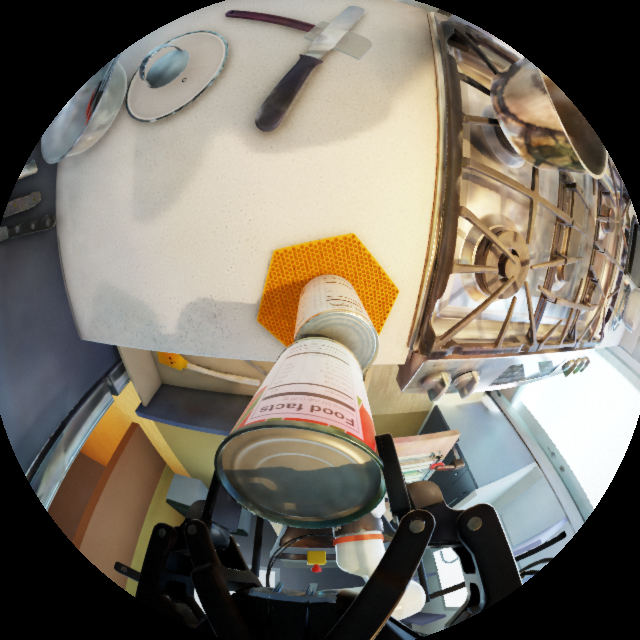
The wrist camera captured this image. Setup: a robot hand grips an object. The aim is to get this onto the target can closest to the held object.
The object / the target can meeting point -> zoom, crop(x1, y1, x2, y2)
crop(130, 240, 460, 570)
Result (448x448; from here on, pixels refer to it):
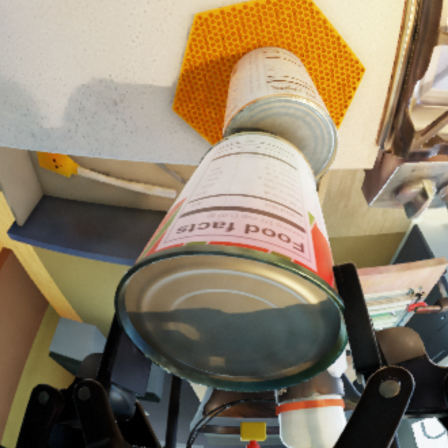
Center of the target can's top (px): (280, 150)
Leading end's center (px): (254, 190)
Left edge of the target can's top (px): (221, 156)
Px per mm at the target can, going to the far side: 1.3
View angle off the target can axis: 34°
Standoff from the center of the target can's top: 12.9 mm
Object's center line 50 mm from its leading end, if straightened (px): (256, 254)

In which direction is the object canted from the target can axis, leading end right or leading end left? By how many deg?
Right, 4°

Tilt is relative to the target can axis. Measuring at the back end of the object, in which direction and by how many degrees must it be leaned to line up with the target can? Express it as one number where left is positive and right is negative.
-4°

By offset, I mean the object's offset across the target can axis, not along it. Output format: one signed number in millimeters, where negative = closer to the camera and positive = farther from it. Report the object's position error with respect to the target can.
18.9

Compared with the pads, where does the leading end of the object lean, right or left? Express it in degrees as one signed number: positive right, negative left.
0

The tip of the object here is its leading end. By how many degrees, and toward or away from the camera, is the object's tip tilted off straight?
15 degrees, away from the camera.
